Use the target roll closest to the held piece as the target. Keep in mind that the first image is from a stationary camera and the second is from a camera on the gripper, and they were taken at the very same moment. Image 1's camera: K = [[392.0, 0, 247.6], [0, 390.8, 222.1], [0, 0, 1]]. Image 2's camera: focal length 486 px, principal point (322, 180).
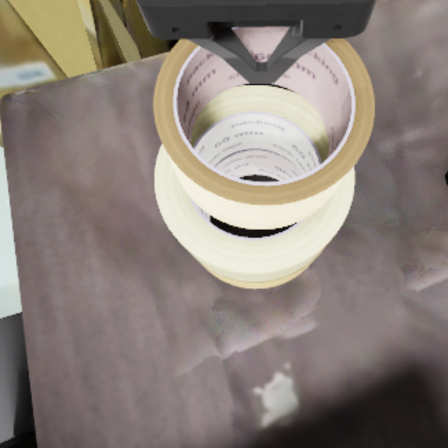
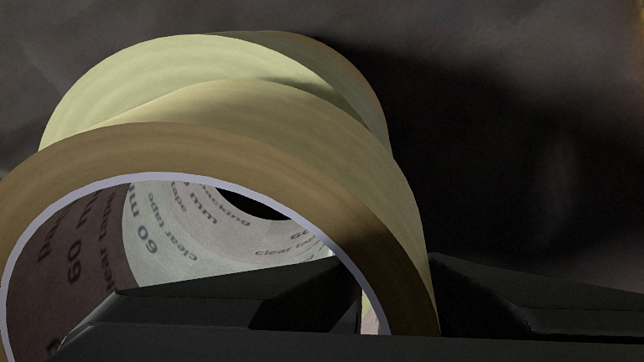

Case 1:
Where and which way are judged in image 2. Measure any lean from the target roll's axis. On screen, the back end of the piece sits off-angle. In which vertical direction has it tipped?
Down
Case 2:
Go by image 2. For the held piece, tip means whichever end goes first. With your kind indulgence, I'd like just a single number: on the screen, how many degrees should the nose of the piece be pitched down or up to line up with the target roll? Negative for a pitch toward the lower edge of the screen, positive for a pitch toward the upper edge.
-2°
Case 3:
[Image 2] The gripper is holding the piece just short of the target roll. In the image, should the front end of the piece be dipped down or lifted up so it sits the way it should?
down
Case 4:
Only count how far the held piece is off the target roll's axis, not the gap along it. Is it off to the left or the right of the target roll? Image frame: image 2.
right
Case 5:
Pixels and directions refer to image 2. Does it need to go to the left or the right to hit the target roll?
left
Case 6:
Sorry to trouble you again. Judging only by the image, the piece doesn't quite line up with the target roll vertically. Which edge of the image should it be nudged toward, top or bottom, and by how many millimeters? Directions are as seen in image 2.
Top, 2 mm
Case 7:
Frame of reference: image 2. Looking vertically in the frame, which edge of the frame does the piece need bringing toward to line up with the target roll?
The top edge
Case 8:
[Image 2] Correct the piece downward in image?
No
